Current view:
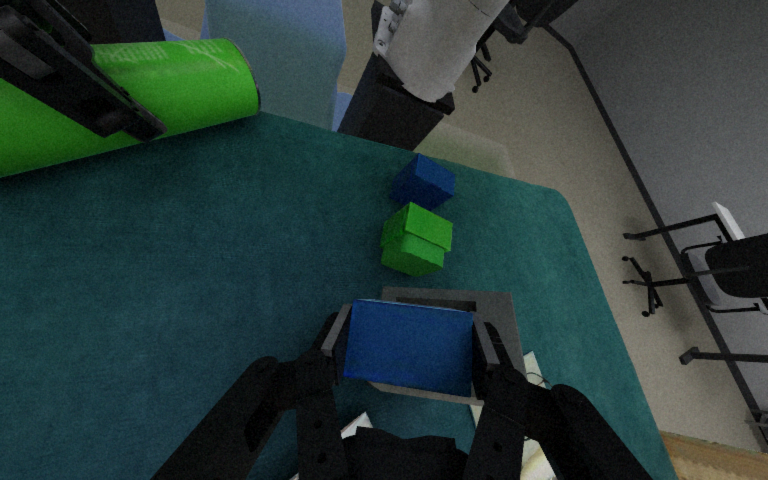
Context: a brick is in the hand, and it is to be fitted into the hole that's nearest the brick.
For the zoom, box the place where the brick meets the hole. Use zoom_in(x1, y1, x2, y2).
zoom_in(310, 250, 530, 470)
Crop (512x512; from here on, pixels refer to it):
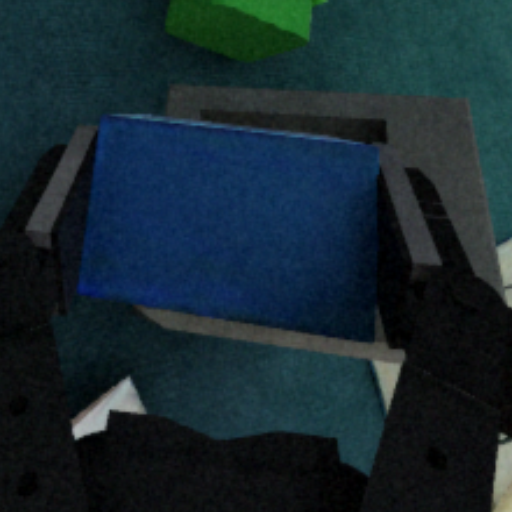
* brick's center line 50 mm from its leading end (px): [224, 209]
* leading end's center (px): [226, 184]
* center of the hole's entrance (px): [287, 171]
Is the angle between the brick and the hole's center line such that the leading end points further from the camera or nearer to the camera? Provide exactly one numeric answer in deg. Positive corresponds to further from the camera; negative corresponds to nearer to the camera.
25
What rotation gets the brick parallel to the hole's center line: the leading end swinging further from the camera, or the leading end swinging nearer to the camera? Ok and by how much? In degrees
nearer, 25°
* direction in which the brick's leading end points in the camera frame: [0.10, 0.24, 0.97]
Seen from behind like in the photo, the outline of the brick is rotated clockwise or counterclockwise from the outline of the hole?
clockwise
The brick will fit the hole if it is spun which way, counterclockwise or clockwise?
counterclockwise
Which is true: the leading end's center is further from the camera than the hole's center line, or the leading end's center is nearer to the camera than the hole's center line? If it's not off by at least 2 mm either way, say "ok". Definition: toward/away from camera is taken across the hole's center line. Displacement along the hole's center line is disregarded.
nearer
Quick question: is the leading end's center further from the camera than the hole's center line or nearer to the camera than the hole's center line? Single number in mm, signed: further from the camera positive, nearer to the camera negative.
-6
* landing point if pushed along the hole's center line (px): [230, 198]
